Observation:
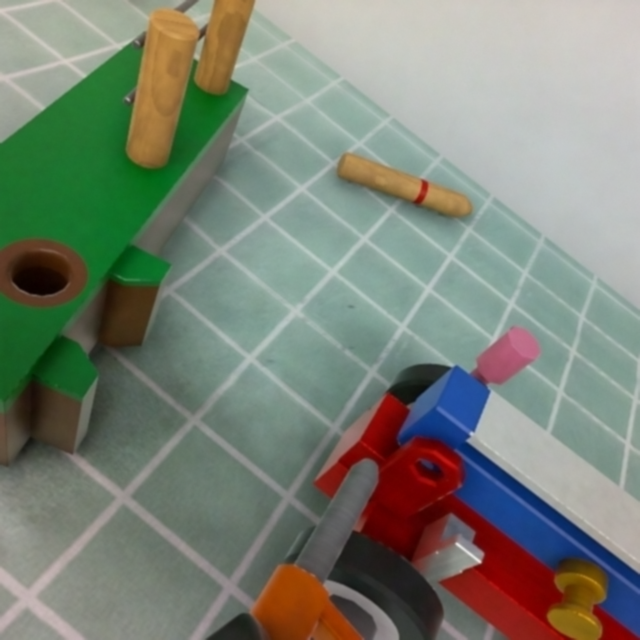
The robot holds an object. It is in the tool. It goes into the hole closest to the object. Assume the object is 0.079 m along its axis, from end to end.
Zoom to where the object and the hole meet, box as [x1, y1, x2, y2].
[260, 310, 500, 550]
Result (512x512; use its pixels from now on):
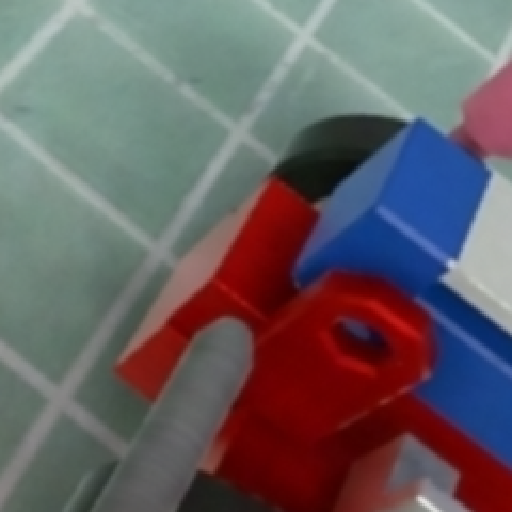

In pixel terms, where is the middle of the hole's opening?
[358, 347]

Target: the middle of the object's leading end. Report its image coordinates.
[236, 328]

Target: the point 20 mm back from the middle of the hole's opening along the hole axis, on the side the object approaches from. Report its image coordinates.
[305, 464]

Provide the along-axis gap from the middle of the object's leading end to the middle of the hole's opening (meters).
0.014 m

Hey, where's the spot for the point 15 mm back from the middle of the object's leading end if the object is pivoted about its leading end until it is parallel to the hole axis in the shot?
[185, 421]

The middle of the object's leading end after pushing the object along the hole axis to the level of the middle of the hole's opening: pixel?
[278, 252]

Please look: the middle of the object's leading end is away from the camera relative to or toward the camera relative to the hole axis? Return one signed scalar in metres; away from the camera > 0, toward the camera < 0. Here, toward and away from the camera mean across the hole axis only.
-0.011

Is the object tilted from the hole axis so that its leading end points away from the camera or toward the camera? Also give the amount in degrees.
Away, 1.2°
